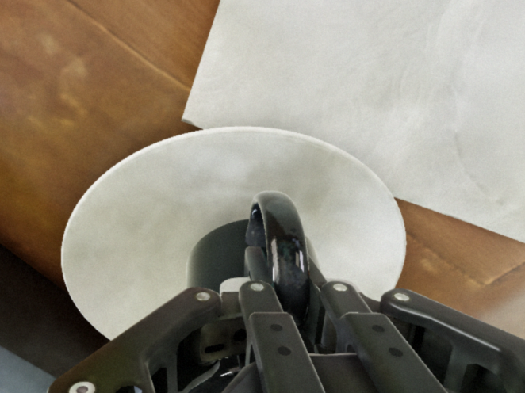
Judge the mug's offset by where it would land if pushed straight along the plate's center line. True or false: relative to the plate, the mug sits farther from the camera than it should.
False

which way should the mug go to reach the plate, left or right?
left

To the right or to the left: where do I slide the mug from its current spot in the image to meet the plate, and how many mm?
To the left, 12.9 mm
